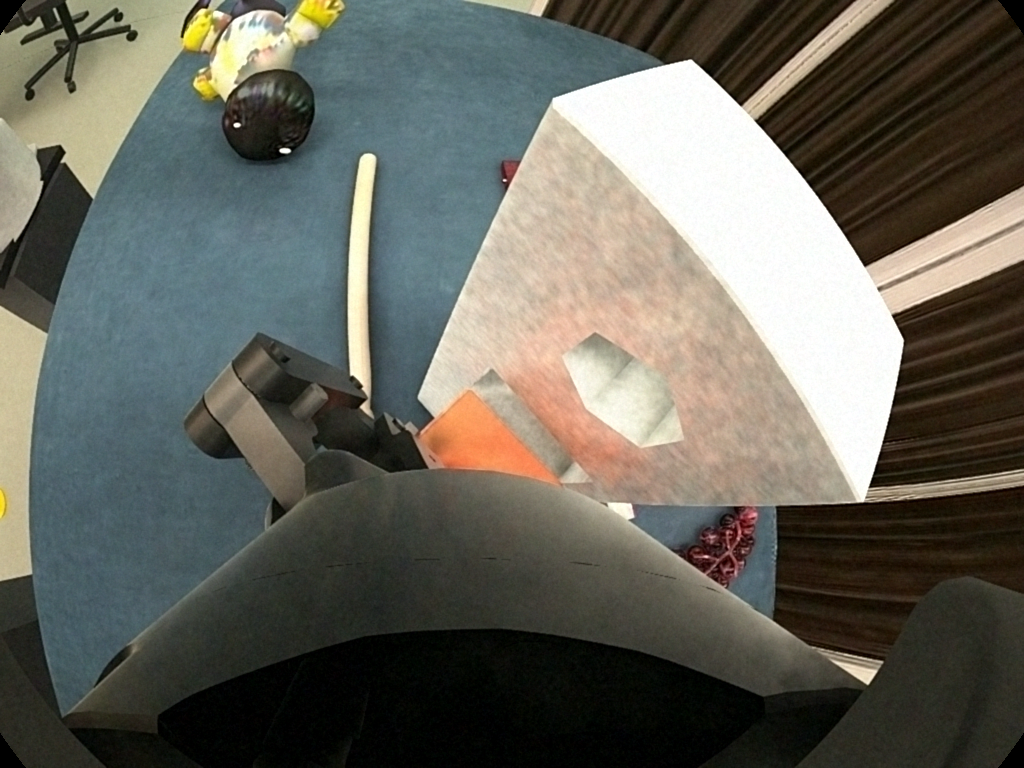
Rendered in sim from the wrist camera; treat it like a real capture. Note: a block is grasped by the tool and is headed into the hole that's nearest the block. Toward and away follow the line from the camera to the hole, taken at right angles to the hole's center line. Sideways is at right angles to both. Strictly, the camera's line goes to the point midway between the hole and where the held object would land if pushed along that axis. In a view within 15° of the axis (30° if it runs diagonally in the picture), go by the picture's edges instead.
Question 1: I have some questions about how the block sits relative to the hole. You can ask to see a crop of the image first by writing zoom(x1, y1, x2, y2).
zoom(420, 280, 640, 500)
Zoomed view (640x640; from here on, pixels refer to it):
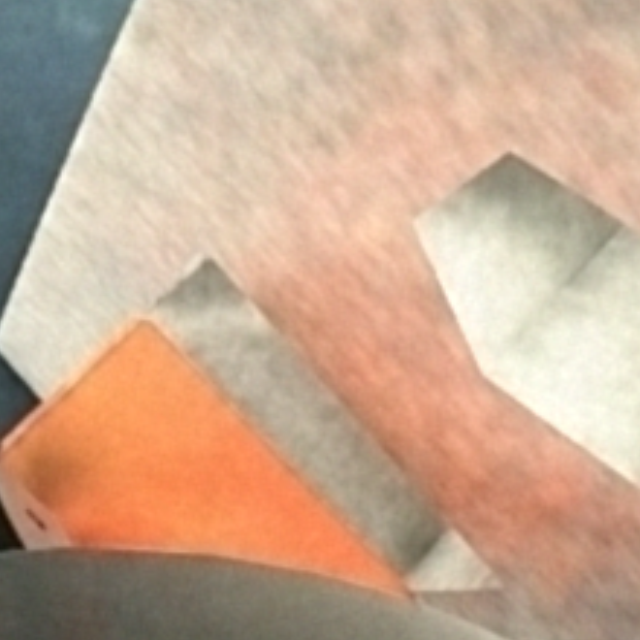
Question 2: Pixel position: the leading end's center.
[285, 462]
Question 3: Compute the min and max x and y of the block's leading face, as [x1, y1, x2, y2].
[136, 310, 459, 631]
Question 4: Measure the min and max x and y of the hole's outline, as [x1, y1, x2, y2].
[142, 247, 506, 591]
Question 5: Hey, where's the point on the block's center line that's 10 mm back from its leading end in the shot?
[234, 511]
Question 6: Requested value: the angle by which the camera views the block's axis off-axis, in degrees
87
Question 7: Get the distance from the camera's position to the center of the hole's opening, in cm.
18.0 cm
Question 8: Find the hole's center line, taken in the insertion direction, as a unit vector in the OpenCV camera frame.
[0.69, -0.63, 0.36]
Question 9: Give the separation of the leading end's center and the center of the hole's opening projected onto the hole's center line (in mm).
6
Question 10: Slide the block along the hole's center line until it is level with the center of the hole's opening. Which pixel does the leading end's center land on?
[315, 433]
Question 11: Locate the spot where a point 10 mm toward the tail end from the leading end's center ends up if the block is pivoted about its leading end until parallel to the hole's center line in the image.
[236, 510]
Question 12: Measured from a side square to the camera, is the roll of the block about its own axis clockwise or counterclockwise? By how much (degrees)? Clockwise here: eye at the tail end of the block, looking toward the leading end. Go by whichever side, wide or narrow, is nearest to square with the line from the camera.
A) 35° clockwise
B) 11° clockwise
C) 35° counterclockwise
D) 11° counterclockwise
B
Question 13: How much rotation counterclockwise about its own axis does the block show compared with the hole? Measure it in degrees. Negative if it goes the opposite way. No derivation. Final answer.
-3
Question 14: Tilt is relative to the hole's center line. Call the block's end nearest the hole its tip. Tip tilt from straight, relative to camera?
14° toward the camera.
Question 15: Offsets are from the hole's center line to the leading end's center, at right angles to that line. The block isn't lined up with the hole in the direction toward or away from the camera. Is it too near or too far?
Too near
